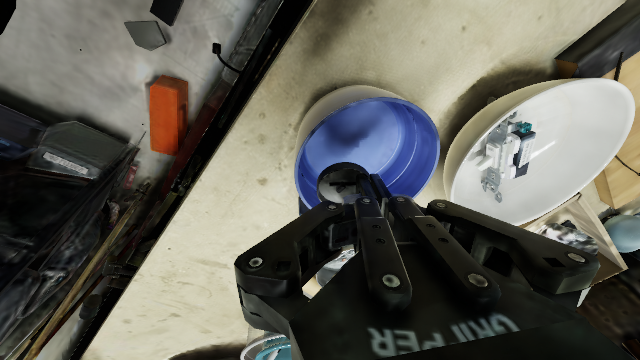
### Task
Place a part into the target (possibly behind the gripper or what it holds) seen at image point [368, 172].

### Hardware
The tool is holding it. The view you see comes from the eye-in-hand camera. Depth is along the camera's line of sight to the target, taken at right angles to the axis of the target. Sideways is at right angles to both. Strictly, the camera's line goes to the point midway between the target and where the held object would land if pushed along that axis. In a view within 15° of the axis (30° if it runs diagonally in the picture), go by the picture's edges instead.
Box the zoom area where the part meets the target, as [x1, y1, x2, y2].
[210, 10, 530, 330]
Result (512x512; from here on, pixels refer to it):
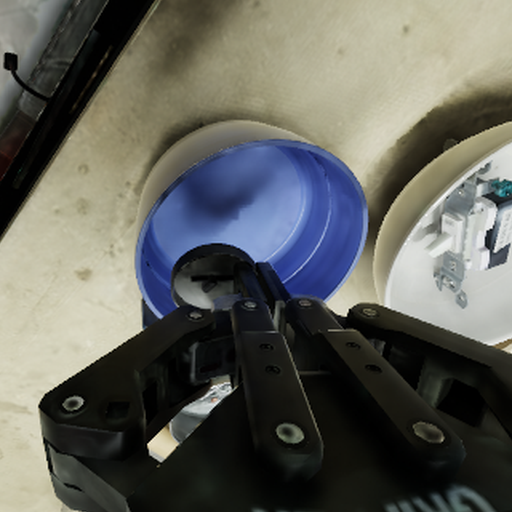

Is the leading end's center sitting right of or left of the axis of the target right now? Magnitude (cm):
left, 1.95 cm

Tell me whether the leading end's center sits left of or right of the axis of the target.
left
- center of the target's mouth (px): (253, 259)
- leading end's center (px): (213, 277)
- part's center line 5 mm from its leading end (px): (214, 285)
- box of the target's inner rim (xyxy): [141, 147, 363, 339]
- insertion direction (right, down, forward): [-0.15, -0.59, 0.80]
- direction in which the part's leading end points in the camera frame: [-0.01, -0.64, 0.77]
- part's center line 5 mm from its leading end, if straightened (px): (216, 284)
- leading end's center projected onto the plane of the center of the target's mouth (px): (210, 270)
